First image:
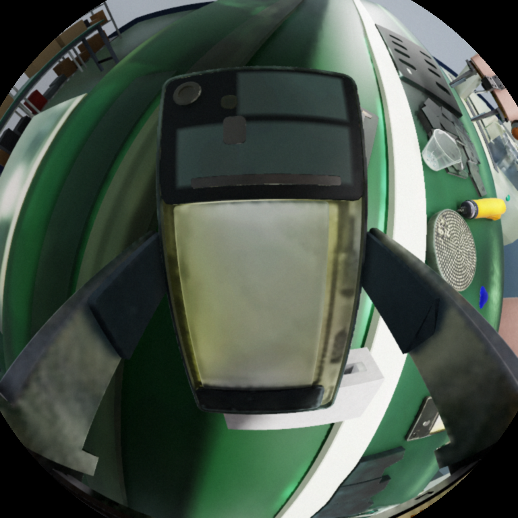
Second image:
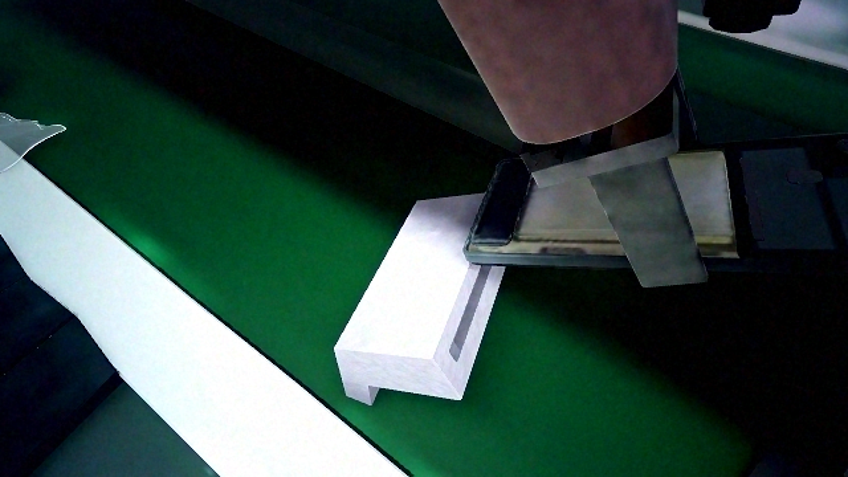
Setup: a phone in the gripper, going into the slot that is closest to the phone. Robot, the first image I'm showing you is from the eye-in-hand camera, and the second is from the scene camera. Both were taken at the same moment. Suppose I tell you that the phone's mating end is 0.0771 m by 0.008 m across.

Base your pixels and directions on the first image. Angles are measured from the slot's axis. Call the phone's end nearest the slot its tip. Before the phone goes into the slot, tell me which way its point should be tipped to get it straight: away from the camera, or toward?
Away
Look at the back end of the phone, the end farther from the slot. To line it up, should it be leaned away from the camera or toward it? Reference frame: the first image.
Toward it
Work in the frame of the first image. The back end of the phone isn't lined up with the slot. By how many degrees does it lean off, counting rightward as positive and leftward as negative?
-3°
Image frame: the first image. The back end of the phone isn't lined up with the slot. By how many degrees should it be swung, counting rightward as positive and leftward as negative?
+3°
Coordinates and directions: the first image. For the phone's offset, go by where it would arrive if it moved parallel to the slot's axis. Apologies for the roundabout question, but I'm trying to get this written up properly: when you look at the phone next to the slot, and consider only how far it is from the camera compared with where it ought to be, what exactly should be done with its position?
Move it farther from the camera
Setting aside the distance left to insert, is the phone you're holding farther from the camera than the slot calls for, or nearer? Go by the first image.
Nearer
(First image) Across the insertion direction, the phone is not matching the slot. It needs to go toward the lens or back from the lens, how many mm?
Back from the lens, 34.7 mm.
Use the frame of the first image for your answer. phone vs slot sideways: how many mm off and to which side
21.4 mm, left
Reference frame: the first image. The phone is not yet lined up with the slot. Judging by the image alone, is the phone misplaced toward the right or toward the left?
Toward the left
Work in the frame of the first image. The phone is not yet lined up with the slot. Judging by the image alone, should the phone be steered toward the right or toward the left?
Toward the right
